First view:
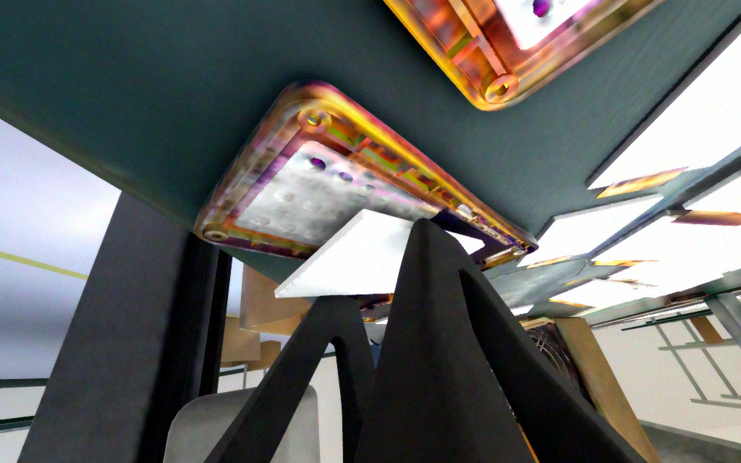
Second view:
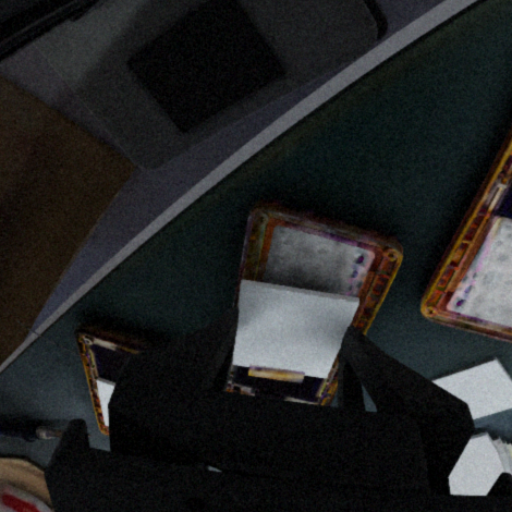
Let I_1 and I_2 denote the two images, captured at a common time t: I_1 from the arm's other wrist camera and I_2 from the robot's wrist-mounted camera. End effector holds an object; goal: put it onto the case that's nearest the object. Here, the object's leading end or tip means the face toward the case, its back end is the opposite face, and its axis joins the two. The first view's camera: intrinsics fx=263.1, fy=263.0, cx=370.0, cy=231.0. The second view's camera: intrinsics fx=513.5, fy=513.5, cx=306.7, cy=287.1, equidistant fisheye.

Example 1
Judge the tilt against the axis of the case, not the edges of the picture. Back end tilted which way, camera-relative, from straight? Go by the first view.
Away from the camera.
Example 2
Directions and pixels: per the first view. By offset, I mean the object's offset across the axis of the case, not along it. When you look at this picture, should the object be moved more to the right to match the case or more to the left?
right
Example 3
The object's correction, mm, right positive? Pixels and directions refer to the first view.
8.5 mm
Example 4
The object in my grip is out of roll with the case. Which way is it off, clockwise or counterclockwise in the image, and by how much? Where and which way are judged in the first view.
Counterclockwise, by 2°.
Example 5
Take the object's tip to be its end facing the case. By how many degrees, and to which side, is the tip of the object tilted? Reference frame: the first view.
8° to the left
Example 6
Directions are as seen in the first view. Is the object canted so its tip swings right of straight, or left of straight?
Left
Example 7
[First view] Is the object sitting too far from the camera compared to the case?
No
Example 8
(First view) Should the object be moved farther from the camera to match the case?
Yes
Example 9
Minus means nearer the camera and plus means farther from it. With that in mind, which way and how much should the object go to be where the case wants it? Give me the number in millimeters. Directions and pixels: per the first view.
+7.8 mm
